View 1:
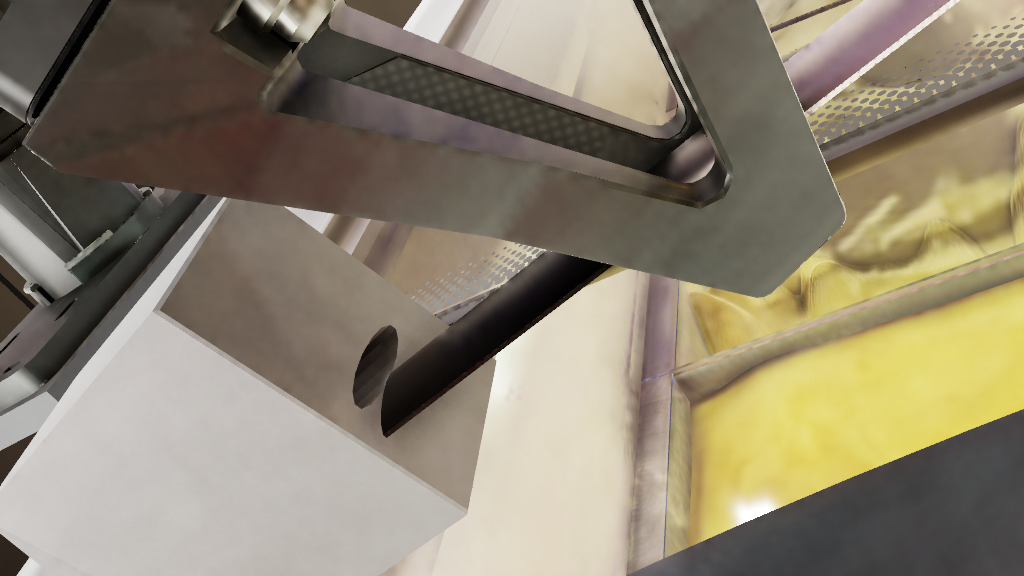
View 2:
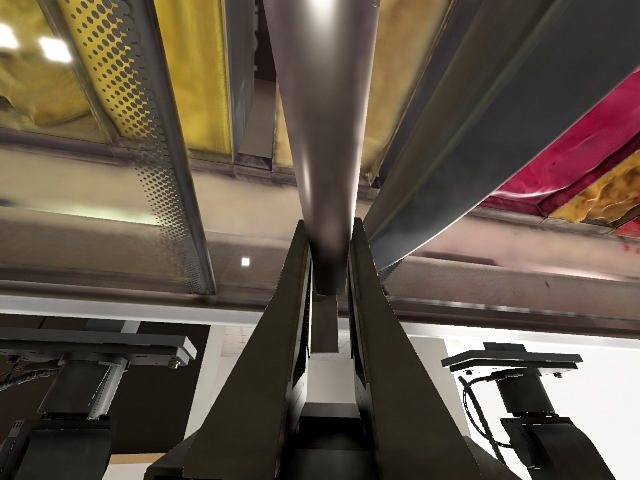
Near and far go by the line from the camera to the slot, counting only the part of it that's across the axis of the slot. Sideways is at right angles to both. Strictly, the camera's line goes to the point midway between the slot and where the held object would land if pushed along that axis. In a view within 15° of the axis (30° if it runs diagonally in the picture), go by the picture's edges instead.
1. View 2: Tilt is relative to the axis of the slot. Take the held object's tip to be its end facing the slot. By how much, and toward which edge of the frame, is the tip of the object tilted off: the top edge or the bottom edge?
8° toward the bottom edge
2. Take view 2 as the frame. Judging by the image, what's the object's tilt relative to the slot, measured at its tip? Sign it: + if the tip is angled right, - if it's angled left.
14°
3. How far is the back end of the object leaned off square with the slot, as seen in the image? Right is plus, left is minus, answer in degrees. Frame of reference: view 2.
-14°
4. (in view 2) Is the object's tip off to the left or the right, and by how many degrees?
The right, 14°
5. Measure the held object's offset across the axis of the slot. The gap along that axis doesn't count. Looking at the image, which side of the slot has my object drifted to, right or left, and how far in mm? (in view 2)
Right, 9.7 mm
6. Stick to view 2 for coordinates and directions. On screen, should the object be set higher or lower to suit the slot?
lower
